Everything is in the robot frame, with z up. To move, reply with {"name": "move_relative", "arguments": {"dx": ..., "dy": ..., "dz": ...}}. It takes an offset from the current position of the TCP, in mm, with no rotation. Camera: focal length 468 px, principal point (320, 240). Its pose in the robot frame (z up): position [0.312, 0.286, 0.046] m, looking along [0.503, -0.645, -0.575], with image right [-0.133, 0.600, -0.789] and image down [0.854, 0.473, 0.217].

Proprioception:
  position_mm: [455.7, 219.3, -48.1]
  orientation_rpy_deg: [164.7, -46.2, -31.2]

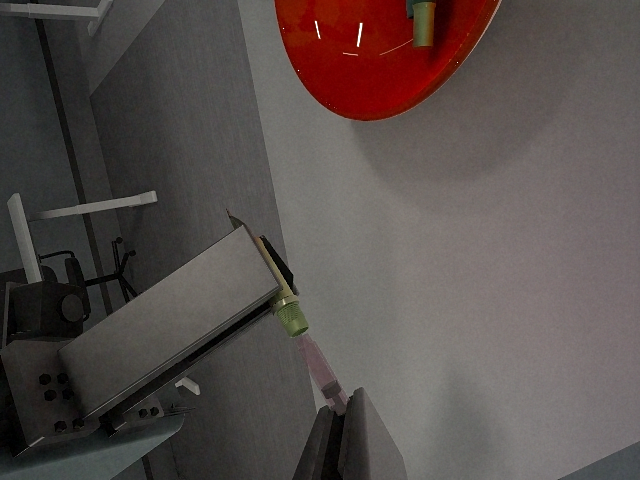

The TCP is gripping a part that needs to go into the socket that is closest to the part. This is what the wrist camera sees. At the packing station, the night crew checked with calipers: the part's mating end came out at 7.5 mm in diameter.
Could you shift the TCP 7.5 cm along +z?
{"name": "move_relative", "arguments": {"dx": 0.0, "dy": 0.0, "dz": 75.0}}
